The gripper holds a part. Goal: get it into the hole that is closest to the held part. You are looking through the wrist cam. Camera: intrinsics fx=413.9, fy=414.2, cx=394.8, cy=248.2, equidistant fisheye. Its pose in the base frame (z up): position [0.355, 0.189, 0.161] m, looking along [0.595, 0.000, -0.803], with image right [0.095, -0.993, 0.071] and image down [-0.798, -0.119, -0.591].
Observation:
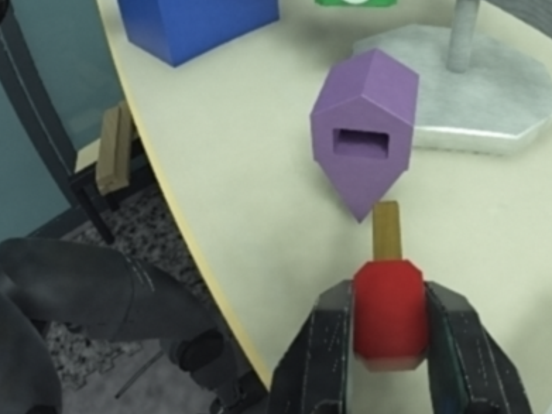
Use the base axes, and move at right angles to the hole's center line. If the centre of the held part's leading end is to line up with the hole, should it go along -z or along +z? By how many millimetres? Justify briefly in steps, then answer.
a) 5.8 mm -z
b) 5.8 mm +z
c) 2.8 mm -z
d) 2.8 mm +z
Move right ≈ -13.6 mm, along [0.00, -0.99, -0.11]
Move farther from the camera ≈ 4.3 mm, along [0.00, 0.11, -0.99]
z: -13.6 × -0.11 + 4.3 × -0.99 = -2.8 mm
=> c
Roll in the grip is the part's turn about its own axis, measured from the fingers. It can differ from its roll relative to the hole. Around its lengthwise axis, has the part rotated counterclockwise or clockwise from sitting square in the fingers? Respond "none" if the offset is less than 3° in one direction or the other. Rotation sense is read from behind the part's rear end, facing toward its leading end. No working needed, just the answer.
Counterclockwise
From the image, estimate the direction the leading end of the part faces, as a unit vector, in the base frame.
[0.99, 0.13, -0.06]
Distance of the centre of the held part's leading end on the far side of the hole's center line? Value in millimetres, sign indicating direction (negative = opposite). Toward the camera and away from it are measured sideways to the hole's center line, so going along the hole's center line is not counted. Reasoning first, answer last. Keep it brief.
Leading end at (385,202), hole at (360,144)
Gap along the axis ≈ 33.5 mm
Pushed straight in, it lands at (394,142)
Its miss has a component of 8.2 px closer to the camera
Scale that way ≈ 1.88 px/mm
Offset = 8.2 / 1.88 = 4.4 mm
=> -4.4
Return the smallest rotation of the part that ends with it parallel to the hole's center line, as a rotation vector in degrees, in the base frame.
[0, -3, -8]
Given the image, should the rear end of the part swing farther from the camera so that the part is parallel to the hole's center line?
Yes
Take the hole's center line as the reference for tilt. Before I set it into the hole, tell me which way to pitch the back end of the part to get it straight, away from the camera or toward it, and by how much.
Away from the camera by 4°
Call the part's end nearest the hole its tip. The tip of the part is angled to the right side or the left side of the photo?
It is angled to the left side.
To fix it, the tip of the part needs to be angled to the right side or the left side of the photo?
It needs to be angled to the right side.
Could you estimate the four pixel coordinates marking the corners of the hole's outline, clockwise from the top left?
(332,127), (389,133), (387,160), (333,154)
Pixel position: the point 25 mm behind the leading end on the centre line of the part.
(387,258)
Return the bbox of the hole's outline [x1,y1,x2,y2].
[332, 127, 389, 160]
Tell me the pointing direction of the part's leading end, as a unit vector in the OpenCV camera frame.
[-0.04, -0.77, 0.64]
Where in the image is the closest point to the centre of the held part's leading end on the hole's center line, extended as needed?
(346,203)
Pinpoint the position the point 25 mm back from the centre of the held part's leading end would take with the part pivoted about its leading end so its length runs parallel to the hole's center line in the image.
(376,261)
